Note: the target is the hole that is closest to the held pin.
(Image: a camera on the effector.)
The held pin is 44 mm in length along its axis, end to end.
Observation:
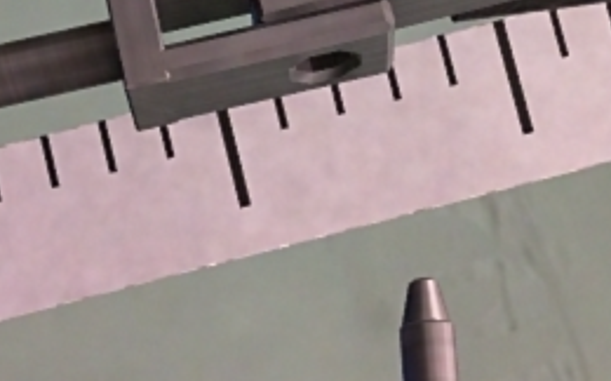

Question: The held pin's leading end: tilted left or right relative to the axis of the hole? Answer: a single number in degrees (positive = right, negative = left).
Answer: +10.3
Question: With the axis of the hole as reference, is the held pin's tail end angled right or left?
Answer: Left
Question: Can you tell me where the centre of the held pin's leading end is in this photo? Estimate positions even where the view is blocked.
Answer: (423, 280)
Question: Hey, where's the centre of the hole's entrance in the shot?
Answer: (325, 66)
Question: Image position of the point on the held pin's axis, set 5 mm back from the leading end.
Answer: (427, 336)
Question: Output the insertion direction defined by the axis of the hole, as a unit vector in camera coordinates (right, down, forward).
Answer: [-0.22, -0.85, 0.48]
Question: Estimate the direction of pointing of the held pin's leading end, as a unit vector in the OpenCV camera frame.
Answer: [-0.04, -0.89, 0.46]
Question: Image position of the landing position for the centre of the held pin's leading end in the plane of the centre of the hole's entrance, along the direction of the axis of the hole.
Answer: (363, 56)
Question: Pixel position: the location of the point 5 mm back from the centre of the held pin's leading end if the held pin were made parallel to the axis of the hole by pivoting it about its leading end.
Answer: (437, 334)
